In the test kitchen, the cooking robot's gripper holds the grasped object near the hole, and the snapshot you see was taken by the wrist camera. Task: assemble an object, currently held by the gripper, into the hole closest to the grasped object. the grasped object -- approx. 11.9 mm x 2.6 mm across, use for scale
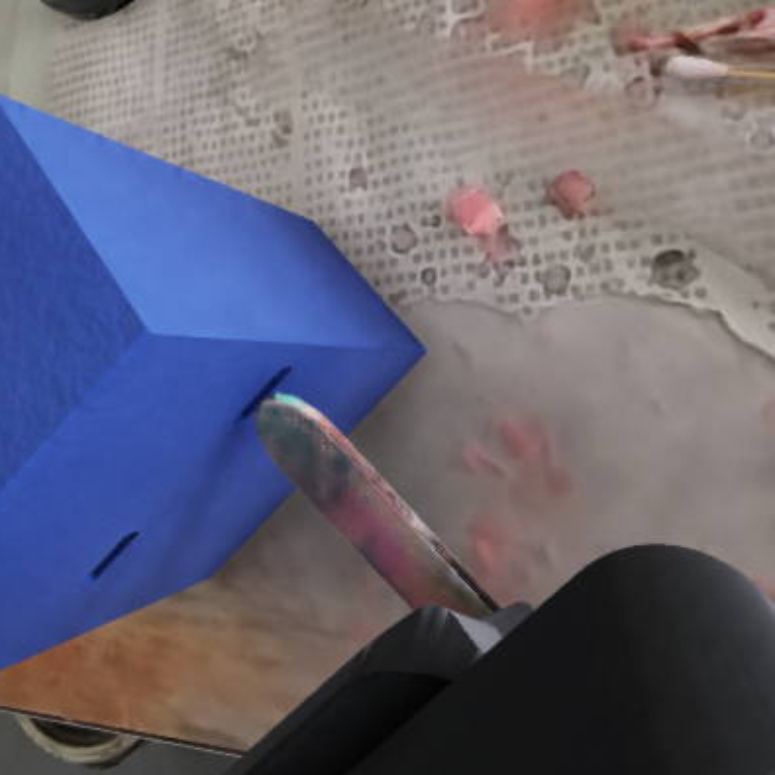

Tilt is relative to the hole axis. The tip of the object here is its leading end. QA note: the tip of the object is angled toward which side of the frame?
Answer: Left

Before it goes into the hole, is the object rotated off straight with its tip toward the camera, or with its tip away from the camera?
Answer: It's rotated with its tip toward the camera.

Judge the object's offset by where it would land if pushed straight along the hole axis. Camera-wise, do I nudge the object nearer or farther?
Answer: farther
